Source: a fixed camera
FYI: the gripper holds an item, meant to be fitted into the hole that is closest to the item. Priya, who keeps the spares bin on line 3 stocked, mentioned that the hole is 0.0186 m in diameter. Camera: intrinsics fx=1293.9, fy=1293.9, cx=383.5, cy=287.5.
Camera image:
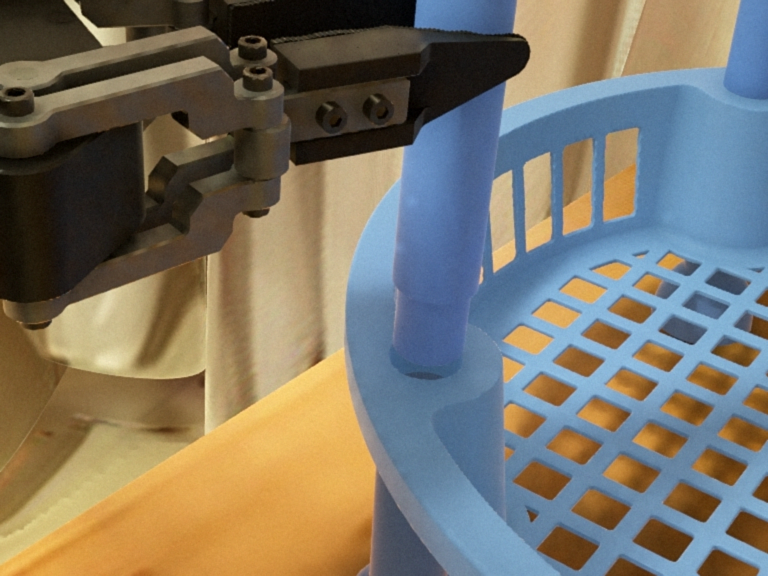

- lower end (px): (428, 347)
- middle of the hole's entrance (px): (426, 356)
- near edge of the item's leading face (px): (426, 368)
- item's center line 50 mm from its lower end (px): (447, 171)
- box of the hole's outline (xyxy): [389, 335, 463, 379]
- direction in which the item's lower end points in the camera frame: [-0.07, 0.83, 0.55]
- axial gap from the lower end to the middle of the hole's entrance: 3.1 mm
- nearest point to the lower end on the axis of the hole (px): (426, 346)
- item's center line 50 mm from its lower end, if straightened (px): (442, 171)
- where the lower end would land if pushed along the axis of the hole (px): (427, 357)

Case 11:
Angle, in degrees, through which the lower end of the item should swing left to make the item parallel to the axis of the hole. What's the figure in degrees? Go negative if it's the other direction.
-1

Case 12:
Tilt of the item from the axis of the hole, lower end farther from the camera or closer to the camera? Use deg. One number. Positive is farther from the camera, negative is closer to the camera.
0

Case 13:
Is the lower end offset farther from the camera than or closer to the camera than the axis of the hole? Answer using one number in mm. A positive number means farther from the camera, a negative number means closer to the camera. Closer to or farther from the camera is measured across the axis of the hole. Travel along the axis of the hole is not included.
-0.2

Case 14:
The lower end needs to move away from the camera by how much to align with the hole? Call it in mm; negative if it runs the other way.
0.2
